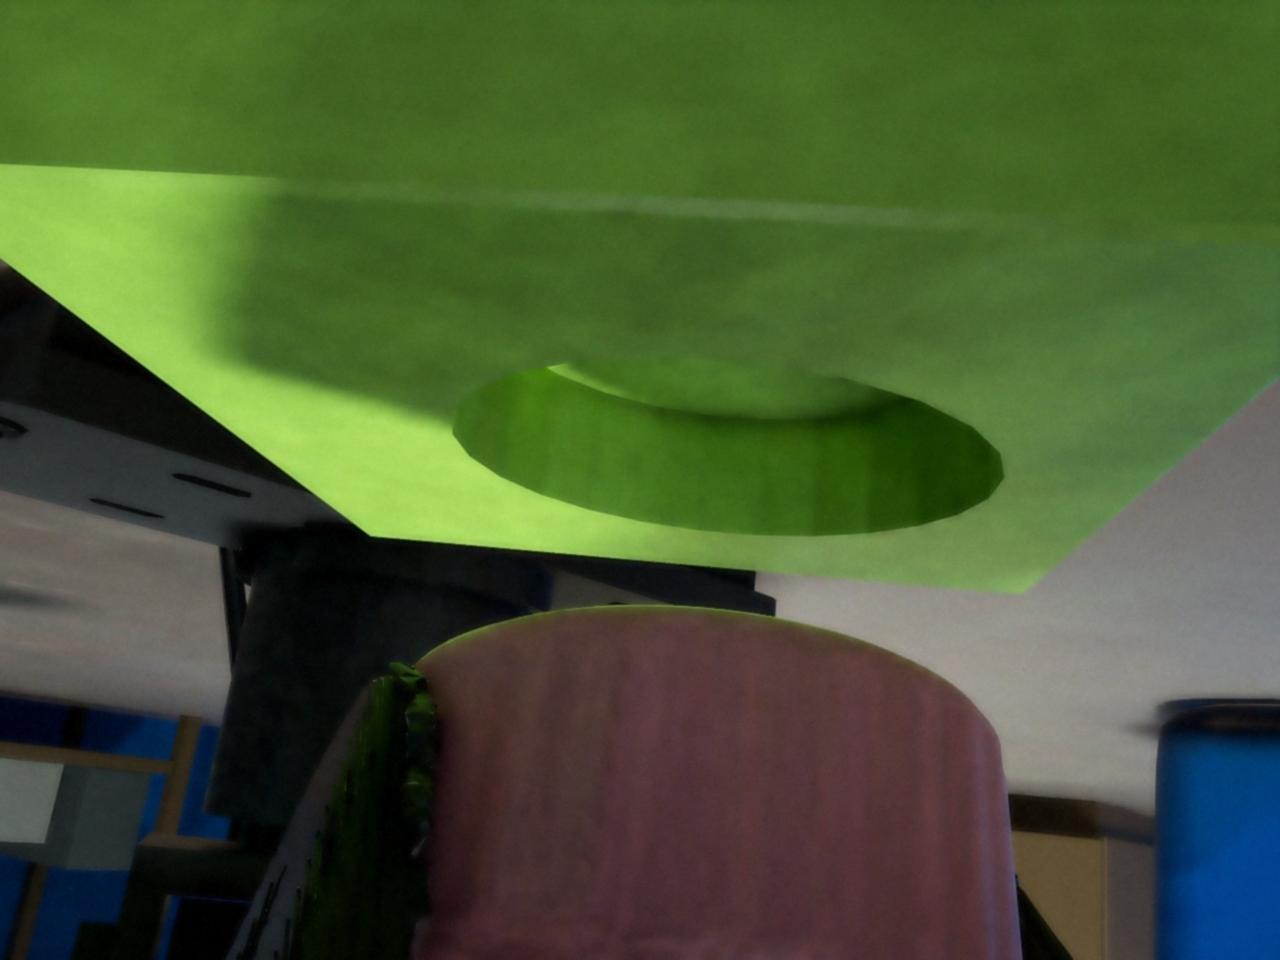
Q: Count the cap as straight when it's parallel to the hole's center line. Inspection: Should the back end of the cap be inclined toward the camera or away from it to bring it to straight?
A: The back end should be inclined 17° away from the camera.
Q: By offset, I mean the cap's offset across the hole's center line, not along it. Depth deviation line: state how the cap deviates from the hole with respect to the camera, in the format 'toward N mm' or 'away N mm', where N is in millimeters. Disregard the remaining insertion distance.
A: toward 5.3 mm
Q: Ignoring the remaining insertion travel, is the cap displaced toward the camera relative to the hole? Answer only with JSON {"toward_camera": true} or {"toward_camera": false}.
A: {"toward_camera": true}
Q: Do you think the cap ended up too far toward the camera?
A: Yes
